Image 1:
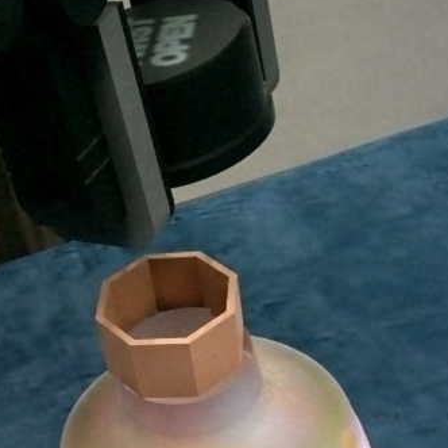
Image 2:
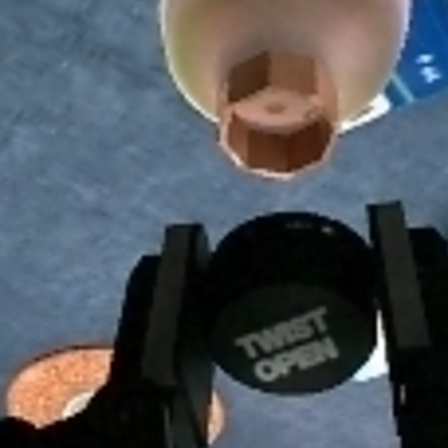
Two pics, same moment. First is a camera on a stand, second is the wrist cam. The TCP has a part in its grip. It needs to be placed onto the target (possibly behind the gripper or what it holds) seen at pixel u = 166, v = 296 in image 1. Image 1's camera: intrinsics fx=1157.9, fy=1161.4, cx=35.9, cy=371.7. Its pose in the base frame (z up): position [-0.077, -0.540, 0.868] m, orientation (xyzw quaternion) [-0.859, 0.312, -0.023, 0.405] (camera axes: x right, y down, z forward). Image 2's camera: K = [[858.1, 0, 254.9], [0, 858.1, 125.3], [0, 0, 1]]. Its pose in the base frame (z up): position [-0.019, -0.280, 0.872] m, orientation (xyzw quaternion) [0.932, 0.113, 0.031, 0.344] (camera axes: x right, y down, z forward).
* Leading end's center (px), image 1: [174, 134]
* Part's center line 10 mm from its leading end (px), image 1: [160, 79]
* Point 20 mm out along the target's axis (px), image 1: [150, 209]
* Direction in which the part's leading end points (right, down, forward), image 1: [0.29, 0.74, 0.61]
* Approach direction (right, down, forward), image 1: [0.21, 0.71, 0.67]
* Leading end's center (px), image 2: [292, 275]
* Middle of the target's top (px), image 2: [278, 135]
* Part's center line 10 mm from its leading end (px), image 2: [293, 314]
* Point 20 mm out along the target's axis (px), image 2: [278, 199]
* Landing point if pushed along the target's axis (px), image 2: [290, 154]
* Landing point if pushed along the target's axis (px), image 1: [199, 297]
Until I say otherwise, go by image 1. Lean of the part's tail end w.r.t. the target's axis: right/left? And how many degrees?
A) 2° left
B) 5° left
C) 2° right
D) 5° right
B
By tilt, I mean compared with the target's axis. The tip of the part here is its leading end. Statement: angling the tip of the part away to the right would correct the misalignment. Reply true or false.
false
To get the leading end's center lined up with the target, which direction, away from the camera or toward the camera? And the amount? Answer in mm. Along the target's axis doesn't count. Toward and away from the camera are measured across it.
1.9 mm away
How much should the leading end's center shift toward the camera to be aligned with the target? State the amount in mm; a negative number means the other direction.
-1.9
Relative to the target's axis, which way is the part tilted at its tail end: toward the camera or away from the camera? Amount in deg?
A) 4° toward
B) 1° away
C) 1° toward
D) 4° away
D
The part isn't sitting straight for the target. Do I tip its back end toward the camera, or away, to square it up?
Toward
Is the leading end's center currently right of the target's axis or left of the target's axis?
Right
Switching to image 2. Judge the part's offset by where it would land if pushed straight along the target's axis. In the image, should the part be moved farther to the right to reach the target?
No
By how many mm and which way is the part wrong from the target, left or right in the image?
2.6 mm right
